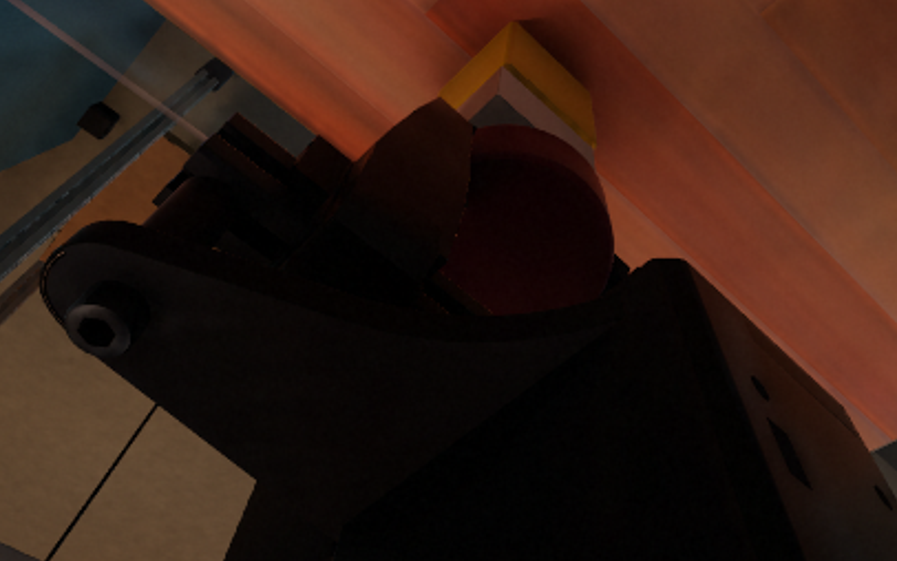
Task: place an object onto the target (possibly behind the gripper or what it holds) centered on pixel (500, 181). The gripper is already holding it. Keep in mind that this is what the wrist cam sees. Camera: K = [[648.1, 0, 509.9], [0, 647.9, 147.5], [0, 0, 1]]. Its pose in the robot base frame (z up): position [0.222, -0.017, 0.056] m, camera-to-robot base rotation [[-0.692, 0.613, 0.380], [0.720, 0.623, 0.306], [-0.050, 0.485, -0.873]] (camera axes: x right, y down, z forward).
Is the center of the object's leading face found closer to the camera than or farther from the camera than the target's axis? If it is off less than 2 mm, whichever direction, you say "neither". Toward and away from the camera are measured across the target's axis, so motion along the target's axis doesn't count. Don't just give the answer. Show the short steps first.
Leading end at [504, 218], target at [500, 181]
Gap along the axis ≈ 8.3 mm
Pushed straight on, it lands at [507, 195]
Its miss has a component of 12.6 px farther from the camera
Scale that way ≈ 3.99 px/mm
Offset = 12.6 / 3.99 = 3.2 mm
=> farther
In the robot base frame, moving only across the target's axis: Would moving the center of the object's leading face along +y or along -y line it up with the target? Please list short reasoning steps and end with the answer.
Move right ≈ -1.8 mm, along [-0.62, 0.78, 0.00]
Move farther from the camera ≈ -3.2 mm, along [0.78, 0.62, 0.00]
y: -1.8 × 0.78 + -3.2 × 0.62 = -3.4 mm
=> -y
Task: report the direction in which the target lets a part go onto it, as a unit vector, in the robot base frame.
[0.00, 0.00, -1.00]
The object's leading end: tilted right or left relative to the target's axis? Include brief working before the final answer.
Leading end at [504, 218]
10 mm back along its center line: [507, 242]
If it were straight, that would be at [501, 248]
The difference has a component of 4.7 px right
At about 5.34 px/mm, that's 4.7 / 5.34 = 0.9 mm
Its tail end leans asin(0.9 / 10) = 5° that way, so its leading end points left
=> left
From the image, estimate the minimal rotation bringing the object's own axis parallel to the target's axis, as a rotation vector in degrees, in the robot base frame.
[-2, 10, 0]
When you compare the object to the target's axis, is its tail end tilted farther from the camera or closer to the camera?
closer
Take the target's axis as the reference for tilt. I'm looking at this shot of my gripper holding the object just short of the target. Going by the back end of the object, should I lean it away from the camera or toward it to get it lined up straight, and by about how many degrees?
Away from the camera, 9°
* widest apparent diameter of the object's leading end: 202 px
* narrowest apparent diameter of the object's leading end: 180 px
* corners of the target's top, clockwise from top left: [402, 181], [497, 91], [599, 182], [502, 259]
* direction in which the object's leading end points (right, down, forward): [-0.05, -0.35, 0.93]
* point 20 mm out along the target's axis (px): [493, 240]
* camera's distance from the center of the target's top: 13.6 cm
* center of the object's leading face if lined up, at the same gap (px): [497, 204]
